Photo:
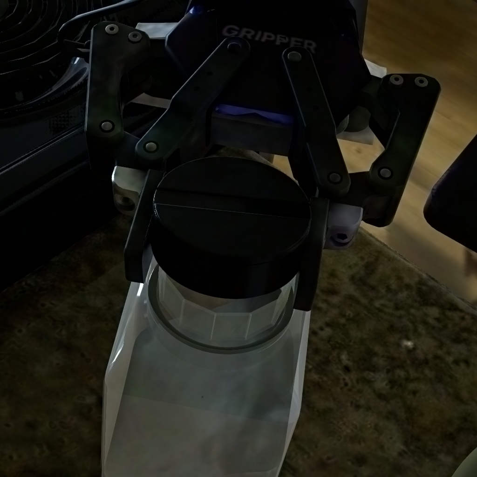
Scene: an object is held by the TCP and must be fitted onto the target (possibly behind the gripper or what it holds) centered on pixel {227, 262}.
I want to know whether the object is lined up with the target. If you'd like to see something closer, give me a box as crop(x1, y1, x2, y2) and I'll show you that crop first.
crop(90, 120, 330, 360)
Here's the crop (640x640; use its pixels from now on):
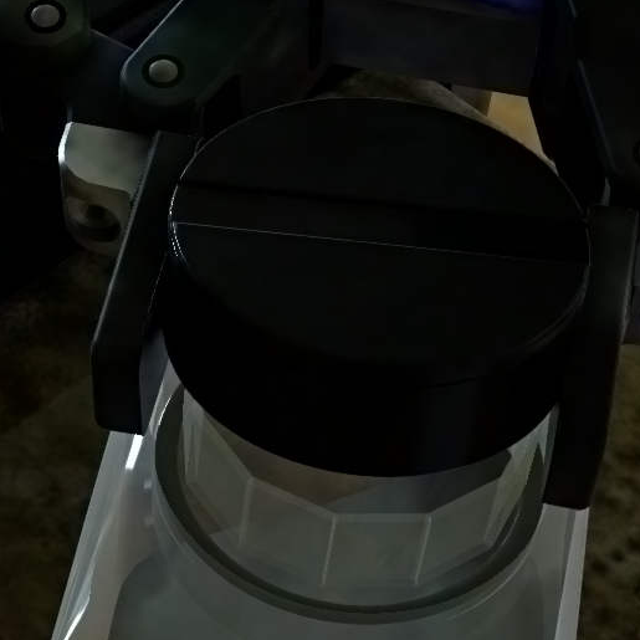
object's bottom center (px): (367, 332)
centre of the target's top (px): (366, 380)
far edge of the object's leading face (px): (391, 206)
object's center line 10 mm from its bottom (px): (375, 276)
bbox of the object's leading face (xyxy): [163, 202, 569, 478]
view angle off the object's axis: 48°
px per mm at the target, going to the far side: 5.6
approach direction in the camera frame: [-0.13, 0.66, 0.74]
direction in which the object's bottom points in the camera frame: [-0.11, 0.74, 0.66]
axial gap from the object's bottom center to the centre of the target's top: 5.4 mm
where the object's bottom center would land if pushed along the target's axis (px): (362, 357)
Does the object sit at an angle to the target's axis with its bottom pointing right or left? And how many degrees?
2° right
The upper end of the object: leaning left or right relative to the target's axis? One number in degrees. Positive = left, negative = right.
2
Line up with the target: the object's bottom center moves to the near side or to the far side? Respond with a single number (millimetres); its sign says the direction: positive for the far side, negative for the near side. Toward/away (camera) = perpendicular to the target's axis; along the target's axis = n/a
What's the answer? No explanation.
-3.9
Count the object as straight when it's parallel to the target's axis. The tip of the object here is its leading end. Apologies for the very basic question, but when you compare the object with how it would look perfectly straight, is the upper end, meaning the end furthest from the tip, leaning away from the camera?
Yes
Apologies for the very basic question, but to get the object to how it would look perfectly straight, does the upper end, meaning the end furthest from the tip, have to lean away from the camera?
No
